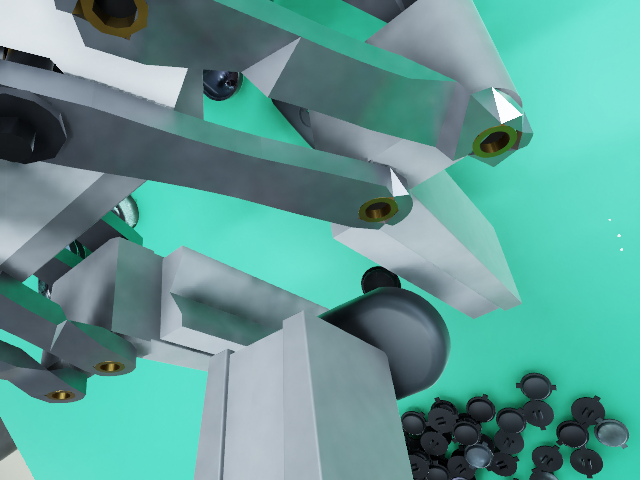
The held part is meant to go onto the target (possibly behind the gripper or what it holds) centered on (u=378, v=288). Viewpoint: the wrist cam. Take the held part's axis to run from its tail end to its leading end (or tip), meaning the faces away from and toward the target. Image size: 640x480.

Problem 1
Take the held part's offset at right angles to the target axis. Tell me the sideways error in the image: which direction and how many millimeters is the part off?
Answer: Right, 6.4 mm

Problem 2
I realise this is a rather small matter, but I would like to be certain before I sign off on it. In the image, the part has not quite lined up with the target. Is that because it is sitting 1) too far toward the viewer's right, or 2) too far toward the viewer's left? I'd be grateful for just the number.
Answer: 1

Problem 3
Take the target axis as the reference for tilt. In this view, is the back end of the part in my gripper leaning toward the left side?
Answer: Yes

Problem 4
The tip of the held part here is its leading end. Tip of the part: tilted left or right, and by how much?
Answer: Right by 2°

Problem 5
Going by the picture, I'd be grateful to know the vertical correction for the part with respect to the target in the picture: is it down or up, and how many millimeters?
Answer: Down, 2.2 mm
